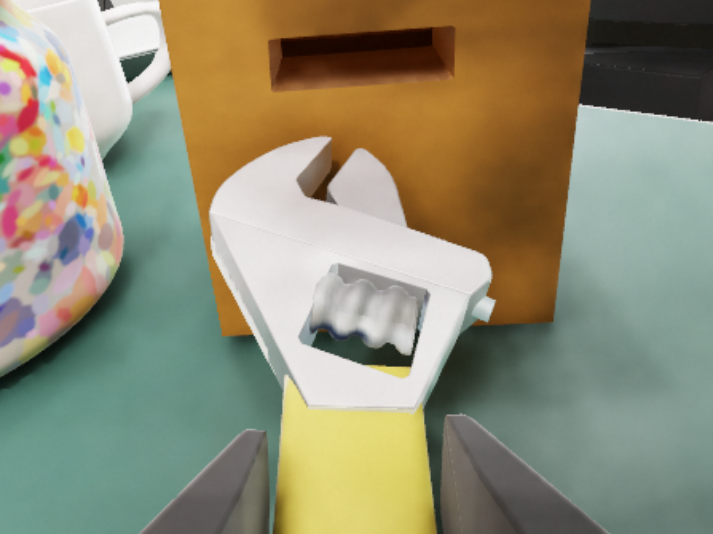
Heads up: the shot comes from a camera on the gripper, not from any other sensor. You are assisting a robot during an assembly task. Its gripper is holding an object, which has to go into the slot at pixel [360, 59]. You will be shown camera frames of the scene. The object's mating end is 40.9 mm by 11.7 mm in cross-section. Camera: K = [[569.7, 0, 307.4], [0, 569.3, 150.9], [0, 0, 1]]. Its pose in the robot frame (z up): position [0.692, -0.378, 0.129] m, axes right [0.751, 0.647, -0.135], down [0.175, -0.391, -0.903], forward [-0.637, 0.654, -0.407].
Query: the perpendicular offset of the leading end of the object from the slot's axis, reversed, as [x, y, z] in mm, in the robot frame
[9.3, 7.4, 19.3]

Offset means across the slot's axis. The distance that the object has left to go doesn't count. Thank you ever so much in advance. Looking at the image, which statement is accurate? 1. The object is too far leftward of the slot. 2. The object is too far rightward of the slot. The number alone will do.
1

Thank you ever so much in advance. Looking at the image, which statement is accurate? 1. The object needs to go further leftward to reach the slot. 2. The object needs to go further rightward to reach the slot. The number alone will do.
2

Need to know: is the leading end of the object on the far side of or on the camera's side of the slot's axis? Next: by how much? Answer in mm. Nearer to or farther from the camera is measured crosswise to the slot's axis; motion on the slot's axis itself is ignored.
far side, 20.2 mm

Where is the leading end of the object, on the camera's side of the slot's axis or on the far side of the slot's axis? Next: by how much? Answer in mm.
far side, 20.2 mm

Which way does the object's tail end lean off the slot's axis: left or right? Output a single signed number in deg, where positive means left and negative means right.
1

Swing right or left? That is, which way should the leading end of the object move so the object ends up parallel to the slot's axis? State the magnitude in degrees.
left, 1 deg

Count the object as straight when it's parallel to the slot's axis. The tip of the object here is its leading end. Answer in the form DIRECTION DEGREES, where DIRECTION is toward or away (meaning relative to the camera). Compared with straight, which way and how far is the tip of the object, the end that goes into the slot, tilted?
toward 13

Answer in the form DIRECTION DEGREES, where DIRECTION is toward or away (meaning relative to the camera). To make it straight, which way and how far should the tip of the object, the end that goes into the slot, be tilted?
away 13

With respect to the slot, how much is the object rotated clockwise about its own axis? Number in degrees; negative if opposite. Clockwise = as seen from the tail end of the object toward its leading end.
6

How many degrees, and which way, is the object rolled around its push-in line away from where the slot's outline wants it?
6° clockwise.

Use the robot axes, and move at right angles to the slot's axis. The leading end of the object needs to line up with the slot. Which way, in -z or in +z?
+z

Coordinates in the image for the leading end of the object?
x=318, y=152

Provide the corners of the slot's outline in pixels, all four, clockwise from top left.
x=265, y=39, x=455, y=24, x=454, y=79, x=272, y=92

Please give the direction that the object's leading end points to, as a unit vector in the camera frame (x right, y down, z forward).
[0.04, -0.61, 0.79]

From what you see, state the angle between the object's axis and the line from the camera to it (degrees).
38 deg

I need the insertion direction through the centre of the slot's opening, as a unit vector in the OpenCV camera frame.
[0.04, -0.42, 0.91]

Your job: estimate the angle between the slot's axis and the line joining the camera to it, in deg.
16 deg

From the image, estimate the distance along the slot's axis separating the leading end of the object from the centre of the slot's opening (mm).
4.7 mm

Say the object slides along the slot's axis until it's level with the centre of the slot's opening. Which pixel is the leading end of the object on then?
x=319, y=144
